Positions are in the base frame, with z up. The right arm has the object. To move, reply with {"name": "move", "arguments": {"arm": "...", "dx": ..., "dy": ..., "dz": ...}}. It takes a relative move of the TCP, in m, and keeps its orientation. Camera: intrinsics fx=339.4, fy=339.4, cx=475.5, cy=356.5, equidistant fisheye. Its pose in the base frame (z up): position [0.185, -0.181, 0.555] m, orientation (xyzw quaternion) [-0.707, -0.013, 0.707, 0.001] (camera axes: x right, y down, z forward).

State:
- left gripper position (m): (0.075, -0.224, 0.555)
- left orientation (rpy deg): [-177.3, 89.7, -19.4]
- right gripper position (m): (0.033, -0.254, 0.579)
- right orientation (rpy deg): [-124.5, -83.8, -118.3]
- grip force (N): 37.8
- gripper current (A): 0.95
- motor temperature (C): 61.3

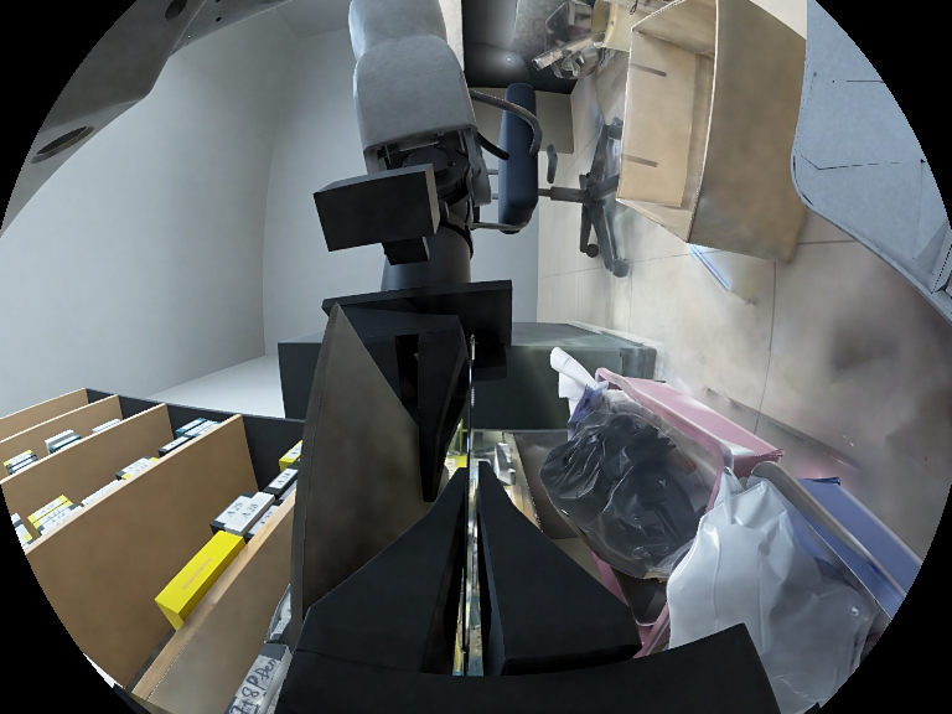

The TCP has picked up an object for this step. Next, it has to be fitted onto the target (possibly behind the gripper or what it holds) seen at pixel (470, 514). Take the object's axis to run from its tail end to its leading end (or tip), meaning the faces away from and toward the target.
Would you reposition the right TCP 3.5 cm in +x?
{"name": "move", "arguments": {"arm": "right", "dx": 0.035, "dy": 0.000, "dz": 0.000}}
